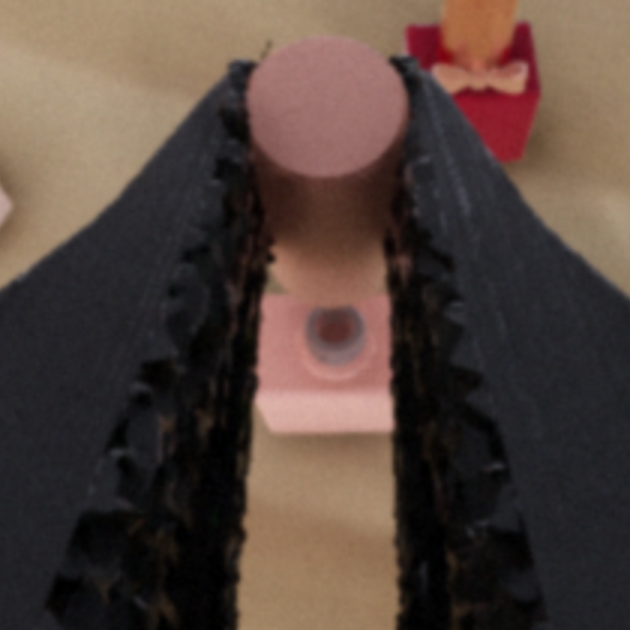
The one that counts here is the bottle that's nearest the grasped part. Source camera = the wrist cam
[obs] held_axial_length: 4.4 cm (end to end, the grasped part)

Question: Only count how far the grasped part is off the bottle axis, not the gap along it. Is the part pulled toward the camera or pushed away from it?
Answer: pulled
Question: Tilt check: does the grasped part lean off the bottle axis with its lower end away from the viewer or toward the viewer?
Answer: away
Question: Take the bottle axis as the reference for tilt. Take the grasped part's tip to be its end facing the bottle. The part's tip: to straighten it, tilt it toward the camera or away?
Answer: Toward, by 5.9°.
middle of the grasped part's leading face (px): (332, 246)
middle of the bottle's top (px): (334, 326)
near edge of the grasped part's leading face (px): (337, 307)
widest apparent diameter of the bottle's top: 58 px
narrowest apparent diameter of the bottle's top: 52 px
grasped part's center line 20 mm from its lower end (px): (329, 195)
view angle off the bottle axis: 17.8°
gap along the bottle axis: 45.6 mm
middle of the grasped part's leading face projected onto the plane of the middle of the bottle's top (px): (340, 342)
